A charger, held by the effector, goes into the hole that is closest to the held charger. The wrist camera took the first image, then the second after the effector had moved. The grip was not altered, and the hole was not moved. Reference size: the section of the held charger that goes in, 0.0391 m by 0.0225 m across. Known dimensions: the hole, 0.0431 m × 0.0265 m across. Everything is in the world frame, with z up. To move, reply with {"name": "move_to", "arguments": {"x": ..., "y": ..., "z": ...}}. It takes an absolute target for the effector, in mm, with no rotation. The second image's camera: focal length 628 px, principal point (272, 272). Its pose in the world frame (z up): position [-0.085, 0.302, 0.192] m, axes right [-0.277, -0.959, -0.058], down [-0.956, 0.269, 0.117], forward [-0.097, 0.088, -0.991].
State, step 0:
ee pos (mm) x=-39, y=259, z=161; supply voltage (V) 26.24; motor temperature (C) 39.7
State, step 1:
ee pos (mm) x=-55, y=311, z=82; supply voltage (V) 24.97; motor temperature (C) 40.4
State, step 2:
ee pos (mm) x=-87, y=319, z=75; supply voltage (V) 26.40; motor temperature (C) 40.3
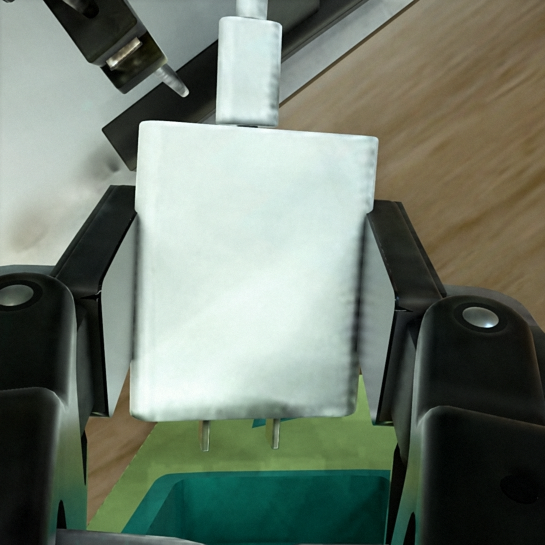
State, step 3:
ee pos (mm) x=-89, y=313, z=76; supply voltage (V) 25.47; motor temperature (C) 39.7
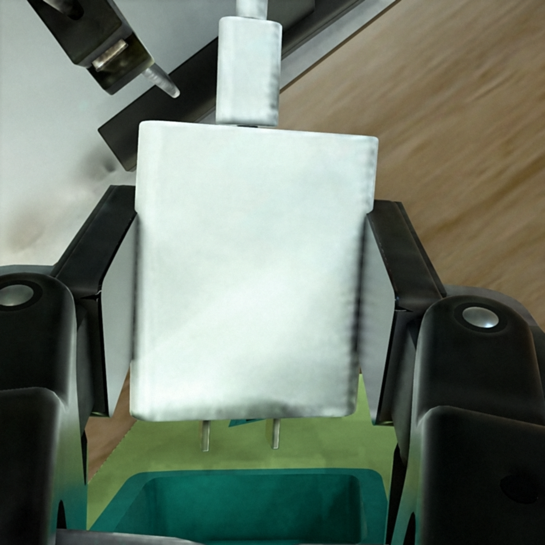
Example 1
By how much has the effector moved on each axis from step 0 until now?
x=-50, y=54, z=-85

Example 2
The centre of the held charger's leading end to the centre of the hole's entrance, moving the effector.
{"name": "move_to", "arguments": {"x": -99, "y": 315, "z": 79}}
